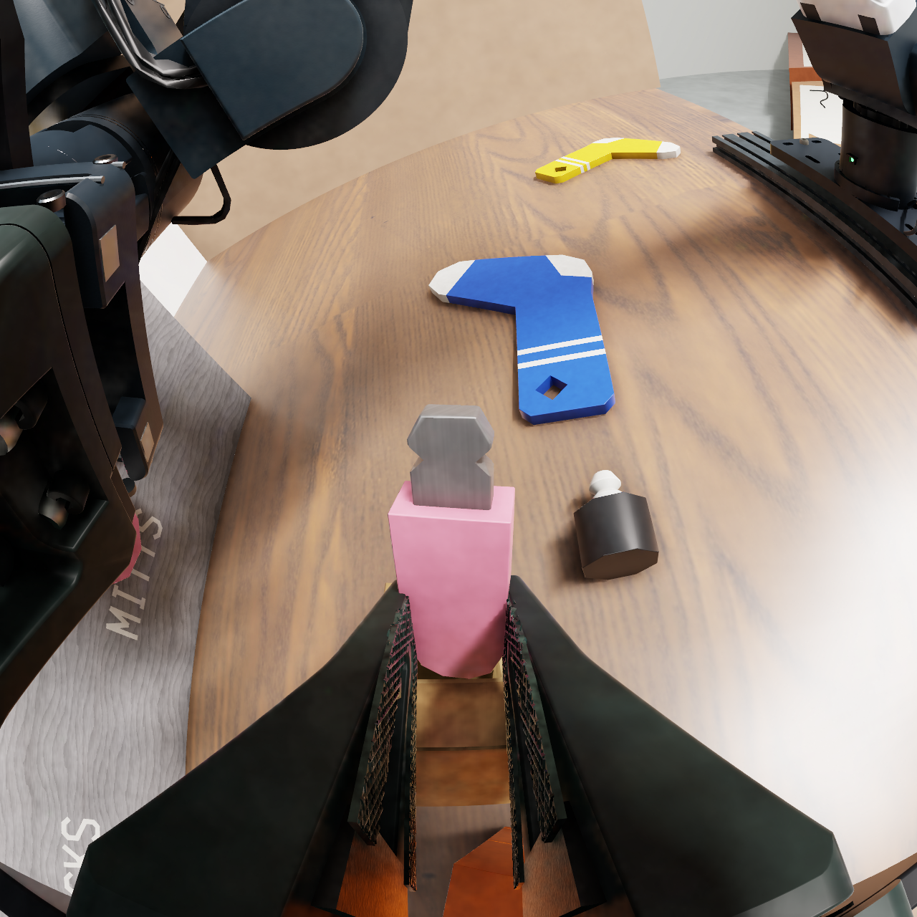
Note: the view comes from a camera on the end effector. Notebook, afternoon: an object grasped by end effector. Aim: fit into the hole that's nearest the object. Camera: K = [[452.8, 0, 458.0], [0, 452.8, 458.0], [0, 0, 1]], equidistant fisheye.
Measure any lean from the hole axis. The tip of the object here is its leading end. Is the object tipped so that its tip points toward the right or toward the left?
Its tip points toward the right.

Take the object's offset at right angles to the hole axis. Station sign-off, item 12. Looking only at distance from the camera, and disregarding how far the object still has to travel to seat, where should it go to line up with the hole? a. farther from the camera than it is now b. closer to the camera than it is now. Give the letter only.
a

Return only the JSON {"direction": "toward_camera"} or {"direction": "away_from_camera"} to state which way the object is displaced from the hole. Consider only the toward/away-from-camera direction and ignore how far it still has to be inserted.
{"direction": "toward_camera"}

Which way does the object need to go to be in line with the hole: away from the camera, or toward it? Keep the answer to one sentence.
It needs to go away from the camera.

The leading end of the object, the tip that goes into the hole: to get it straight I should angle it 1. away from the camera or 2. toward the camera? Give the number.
2

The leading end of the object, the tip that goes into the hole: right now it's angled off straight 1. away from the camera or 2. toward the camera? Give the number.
1

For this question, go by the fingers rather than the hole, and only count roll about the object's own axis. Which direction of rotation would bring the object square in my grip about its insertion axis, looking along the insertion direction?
Counterclockwise

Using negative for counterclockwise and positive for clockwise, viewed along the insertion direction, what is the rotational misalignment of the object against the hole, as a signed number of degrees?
+12°

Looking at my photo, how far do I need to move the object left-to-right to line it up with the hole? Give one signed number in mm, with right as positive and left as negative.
-0.7 mm

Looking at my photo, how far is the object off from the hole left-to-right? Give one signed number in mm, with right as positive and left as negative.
+0.7 mm
